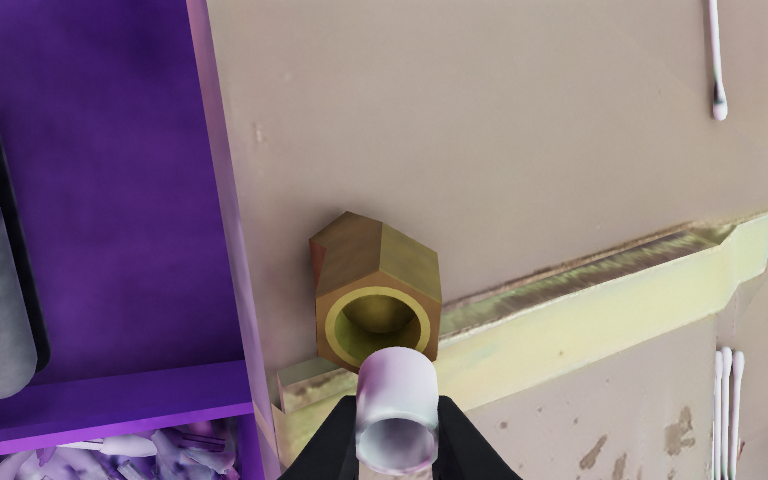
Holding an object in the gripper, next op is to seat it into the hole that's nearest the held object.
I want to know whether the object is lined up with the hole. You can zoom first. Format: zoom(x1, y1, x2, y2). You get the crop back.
zoom(240, 220, 500, 480)
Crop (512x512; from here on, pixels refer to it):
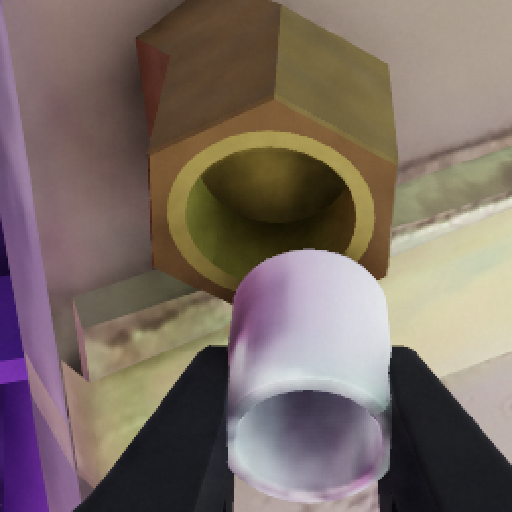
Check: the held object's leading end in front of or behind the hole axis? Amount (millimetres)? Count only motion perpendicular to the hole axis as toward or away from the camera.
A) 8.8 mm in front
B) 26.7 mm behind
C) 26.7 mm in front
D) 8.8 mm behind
D
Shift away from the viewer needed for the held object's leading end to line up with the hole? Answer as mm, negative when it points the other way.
-8.8
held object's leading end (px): x=309, y=307
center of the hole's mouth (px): x=270, y=217
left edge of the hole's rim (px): x=185, y=214
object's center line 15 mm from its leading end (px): x=308, y=421
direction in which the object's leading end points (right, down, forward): [0.03, -0.49, 0.87]
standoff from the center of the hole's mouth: 3.3 mm
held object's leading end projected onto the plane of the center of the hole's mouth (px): x=310, y=285
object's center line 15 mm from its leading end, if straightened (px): x=308, y=419
